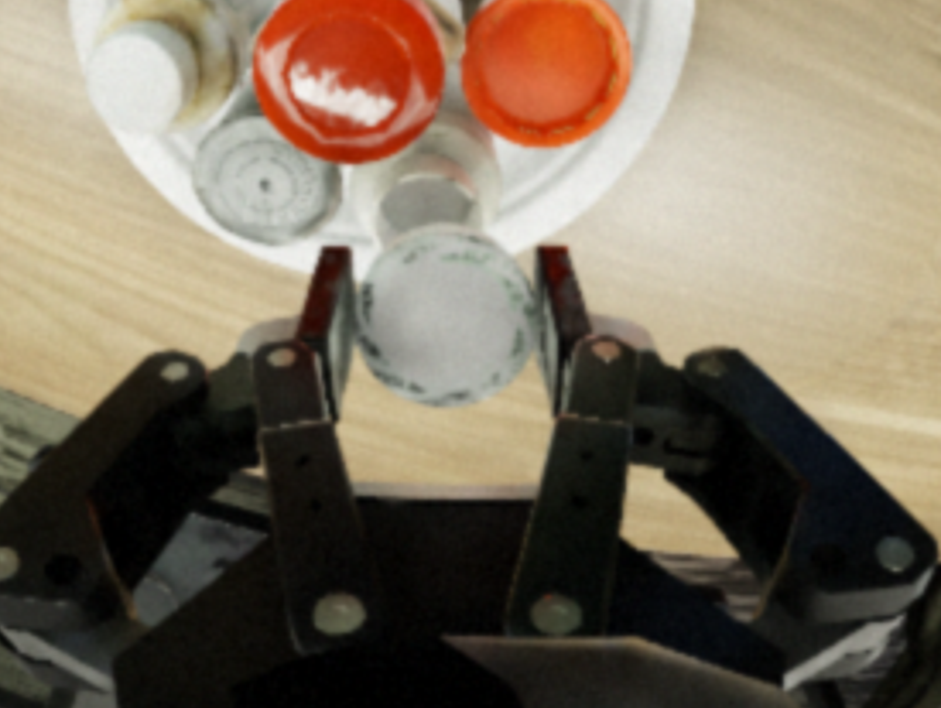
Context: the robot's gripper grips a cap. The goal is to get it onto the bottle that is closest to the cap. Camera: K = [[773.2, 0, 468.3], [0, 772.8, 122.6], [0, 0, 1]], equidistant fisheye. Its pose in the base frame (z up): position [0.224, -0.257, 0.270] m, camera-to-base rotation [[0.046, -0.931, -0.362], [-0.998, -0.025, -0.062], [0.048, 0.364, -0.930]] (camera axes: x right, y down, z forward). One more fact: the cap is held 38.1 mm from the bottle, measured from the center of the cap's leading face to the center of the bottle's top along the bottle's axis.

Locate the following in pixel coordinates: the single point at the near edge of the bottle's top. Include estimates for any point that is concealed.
x=424, y=172
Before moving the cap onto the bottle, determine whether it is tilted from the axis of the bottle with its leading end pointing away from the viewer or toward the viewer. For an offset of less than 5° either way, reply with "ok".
away
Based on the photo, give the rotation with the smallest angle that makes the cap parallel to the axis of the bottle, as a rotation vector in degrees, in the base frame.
[1, -20, 0]
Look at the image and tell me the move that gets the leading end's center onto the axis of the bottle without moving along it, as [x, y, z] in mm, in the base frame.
[-0.4, 4.2, 0.0]
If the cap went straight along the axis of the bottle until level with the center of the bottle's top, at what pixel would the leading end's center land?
x=441, y=223
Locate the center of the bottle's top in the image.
x=425, y=224
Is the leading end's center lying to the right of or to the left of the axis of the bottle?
right
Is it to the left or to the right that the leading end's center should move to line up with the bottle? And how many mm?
left, 4.2 mm
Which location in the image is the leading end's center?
x=444, y=302
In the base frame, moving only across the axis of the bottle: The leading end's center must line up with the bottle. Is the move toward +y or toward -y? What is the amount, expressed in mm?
+y, 4.2 mm
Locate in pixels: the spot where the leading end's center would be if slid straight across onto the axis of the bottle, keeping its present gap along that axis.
x=425, y=304
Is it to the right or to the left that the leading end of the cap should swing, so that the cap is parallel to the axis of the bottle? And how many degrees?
0°
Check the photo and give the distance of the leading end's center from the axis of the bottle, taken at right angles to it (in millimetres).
4.2 mm
